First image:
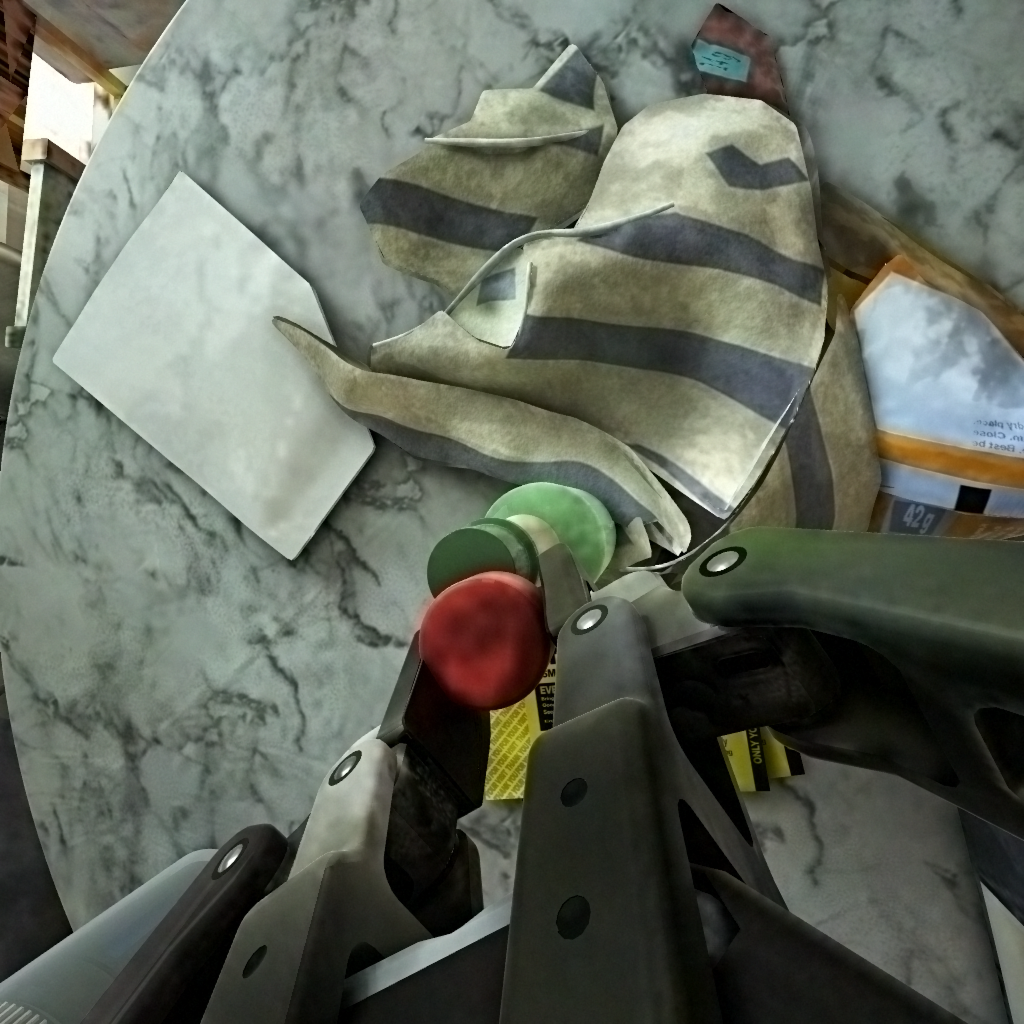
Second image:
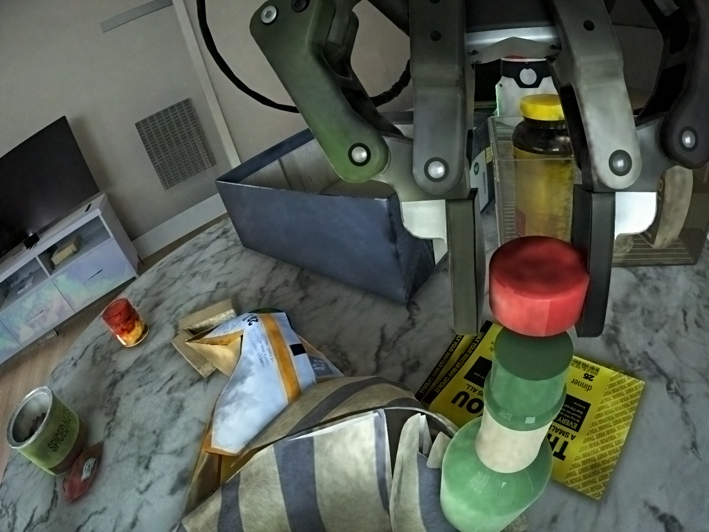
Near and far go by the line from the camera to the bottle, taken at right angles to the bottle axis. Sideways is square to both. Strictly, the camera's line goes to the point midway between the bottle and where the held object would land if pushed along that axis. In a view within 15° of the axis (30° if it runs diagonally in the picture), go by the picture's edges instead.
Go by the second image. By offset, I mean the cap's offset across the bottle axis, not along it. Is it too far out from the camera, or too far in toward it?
Too far out from the camera, 13.4 mm.
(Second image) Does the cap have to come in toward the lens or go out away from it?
in
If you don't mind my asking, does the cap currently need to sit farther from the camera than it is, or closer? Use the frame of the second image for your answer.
closer
